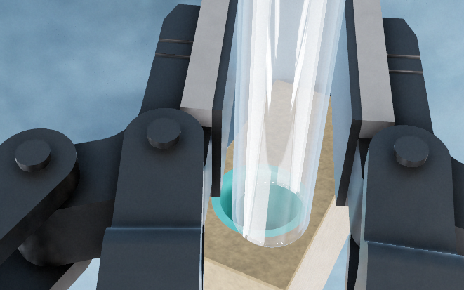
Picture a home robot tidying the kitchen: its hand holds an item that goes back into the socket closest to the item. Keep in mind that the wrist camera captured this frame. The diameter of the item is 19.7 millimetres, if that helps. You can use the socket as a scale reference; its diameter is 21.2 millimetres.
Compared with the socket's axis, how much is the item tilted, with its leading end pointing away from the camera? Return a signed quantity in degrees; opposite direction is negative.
7.4

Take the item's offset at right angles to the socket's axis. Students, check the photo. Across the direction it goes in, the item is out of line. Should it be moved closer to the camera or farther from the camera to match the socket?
Farther

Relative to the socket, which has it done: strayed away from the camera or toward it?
toward
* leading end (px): (270, 214)
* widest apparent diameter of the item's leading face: 78 px
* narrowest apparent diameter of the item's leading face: 65 px
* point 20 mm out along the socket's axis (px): (264, 143)
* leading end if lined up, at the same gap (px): (260, 194)
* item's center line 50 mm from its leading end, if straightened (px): (283, 56)
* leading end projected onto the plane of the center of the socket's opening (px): (270, 218)
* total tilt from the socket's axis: 7.4°
